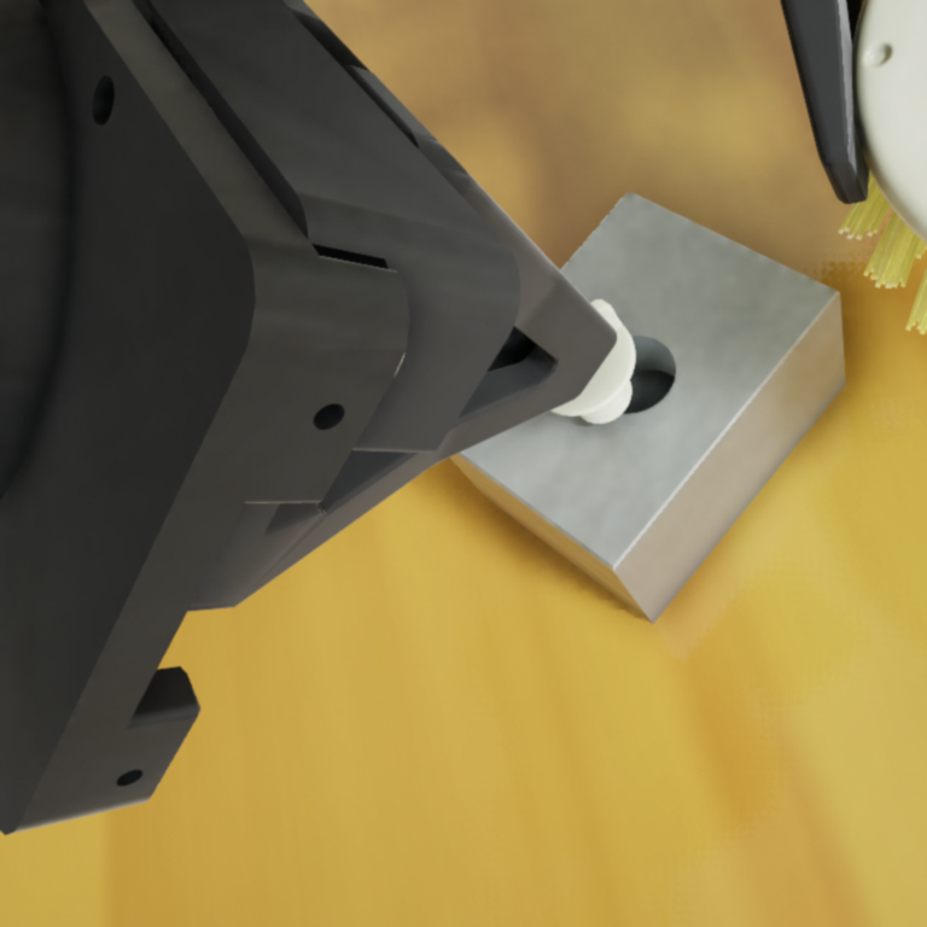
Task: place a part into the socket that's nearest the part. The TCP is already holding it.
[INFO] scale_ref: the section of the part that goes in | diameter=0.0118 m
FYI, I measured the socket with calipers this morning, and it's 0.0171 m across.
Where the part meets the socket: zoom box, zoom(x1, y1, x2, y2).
zoom(520, 300, 770, 550)
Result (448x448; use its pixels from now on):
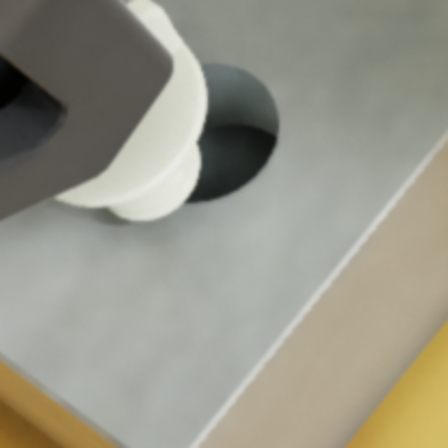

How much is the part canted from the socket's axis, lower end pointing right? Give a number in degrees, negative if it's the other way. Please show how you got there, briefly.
Lower end at [151, 174]
10 mm back along its center line: [122, 134]
If it were straight, that would be at [128, 130]
The difference has a component of 6.8 px left
At about 9.94 px/mm, that's 6.8 / 9.94 = 0.7 mm
Its top leans asin(0.7 / 10) = 4° that way, so its lower end points right
Final answer: 4

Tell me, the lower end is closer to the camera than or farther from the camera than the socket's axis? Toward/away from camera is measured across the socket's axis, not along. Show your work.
Lower end at [151, 174], socket at [199, 131]
Gap along the axis ≈ 3.5 mm
Pushed straight in, it lands at [158, 189]
Its miss has a component of 33.8 px closer to the camera
Scale that way ≈ 7.94 px/mm
Offset = 33.8 / 7.94 = 4.3 mm
Final answer: closer

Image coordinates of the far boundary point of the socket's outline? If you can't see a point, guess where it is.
[170, 72]
